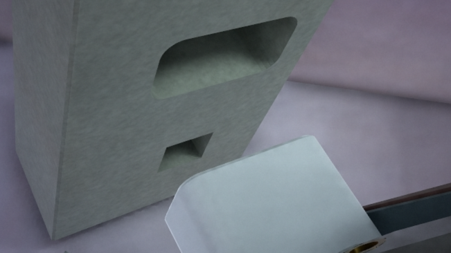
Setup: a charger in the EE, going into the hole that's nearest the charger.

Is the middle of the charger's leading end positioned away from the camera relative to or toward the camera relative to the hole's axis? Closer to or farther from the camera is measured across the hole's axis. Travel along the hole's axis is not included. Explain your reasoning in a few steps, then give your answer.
Leading end at (240, 175), hole at (226, 58)
Gap along the axis ≈ 30.2 mm
Pushed straight in, it lands at (190, 87)
Its miss has a component of 6.9 px away from the camera
Scale that way ≈ 1.63 px/mm
Offset = 6.9 / 1.63 = 4.2 mm
Answer: away
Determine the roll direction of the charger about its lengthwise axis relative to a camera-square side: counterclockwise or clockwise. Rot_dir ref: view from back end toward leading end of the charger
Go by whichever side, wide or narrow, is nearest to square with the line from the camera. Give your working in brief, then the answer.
Across its leading end, its midline runs from (168, 202) to (302, 151)
Square to the camera, that would run from (170, 217) to (309, 133)
So it's rolled about 31° clockwise
Answer: clockwise
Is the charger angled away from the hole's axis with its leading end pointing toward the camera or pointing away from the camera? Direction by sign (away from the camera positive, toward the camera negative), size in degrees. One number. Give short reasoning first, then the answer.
Leading end at (240, 175)
20 mm back along its center line: (278, 240)
If it were straight, that would be at (278, 241)
The difference has a component of 0.2 px toward the camera
At about 0.69 px/mm, that's 0.2 / 0.69 = 0.3 mm
Its back end leans asin(0.3 / 20) = 1° that way, so its leading end points away from the camera
Answer: 1
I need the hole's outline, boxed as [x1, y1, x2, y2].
[147, 13, 303, 103]
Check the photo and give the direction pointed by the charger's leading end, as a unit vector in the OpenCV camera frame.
[-0.50, -0.77, 0.39]
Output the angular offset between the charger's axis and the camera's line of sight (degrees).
72 deg
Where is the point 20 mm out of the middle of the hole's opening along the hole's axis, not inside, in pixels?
(260, 114)
